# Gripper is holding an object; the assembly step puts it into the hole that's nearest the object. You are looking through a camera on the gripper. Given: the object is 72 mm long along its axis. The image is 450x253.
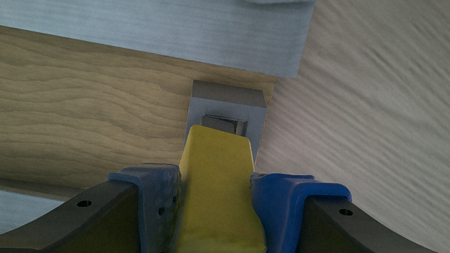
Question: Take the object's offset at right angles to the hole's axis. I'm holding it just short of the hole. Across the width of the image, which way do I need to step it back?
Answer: To the right.
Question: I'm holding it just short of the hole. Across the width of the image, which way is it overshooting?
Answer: To the left.
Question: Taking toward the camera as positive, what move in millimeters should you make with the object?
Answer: -2.9 mm
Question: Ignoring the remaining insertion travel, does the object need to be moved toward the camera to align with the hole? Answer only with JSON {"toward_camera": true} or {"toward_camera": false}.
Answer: {"toward_camera": false}
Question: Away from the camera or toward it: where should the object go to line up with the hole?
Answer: Away from it
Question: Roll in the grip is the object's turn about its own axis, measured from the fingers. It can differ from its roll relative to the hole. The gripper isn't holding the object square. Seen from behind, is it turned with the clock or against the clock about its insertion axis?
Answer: It's turned with the clock.
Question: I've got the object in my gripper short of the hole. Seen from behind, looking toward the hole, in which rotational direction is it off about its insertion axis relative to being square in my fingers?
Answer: Clockwise
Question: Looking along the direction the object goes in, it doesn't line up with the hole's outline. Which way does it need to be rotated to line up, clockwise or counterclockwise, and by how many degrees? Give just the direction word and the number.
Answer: counterclockwise 7
